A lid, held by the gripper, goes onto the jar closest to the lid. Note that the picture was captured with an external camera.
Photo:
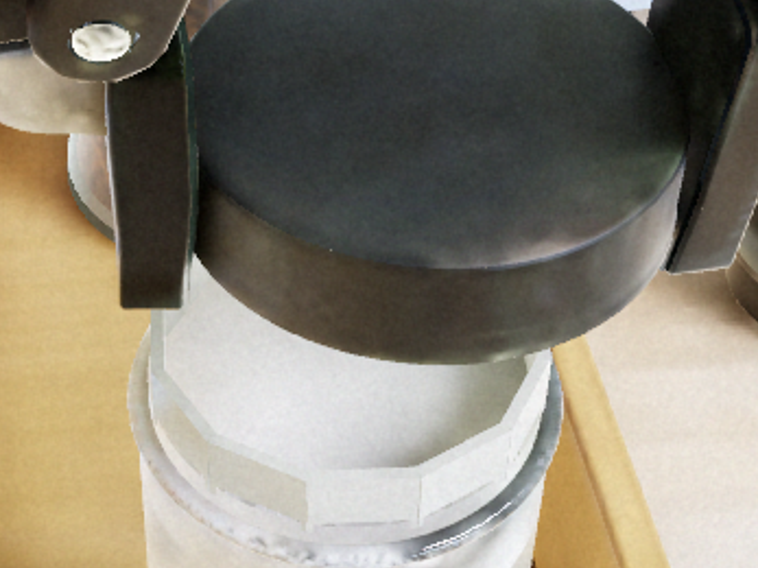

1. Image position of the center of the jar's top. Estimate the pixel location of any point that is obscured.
[347, 324]
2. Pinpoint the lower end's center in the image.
[422, 184]
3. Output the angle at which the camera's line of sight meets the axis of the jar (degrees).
44
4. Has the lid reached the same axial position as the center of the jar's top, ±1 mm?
No
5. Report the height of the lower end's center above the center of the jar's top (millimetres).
22
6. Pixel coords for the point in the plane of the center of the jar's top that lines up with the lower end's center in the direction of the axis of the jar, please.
[411, 336]
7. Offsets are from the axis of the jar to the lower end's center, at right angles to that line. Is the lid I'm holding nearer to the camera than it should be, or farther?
It's nearer than it should be.
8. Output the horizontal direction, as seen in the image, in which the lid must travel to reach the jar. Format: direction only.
left
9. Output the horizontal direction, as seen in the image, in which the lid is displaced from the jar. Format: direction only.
right
